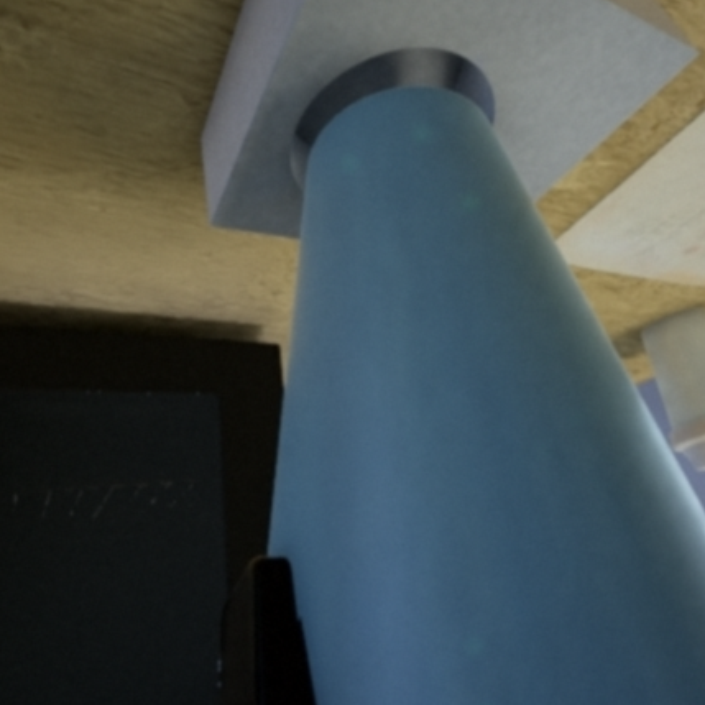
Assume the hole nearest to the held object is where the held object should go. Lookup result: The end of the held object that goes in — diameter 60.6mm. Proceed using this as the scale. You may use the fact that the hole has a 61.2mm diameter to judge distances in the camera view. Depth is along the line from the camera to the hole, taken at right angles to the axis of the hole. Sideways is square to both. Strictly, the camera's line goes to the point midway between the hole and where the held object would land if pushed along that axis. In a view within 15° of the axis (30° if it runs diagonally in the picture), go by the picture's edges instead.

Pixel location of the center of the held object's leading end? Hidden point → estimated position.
[397, 160]

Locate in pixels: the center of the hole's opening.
[392, 146]

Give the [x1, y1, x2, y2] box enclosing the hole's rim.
[290, 47, 495, 215]

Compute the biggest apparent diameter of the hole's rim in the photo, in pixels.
217

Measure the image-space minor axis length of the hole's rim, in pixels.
152

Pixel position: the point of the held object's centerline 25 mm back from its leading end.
[410, 229]

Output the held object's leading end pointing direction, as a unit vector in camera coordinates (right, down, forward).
[-0.08, -0.90, 0.44]

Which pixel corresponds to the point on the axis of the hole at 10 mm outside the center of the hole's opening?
[400, 170]

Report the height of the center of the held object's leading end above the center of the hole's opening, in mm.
6.0

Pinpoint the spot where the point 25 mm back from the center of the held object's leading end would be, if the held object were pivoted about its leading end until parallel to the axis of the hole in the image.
[420, 227]

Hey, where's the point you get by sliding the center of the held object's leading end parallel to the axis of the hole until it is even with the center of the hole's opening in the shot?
[392, 145]

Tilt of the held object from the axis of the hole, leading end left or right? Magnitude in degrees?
6° right

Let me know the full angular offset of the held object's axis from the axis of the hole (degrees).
6
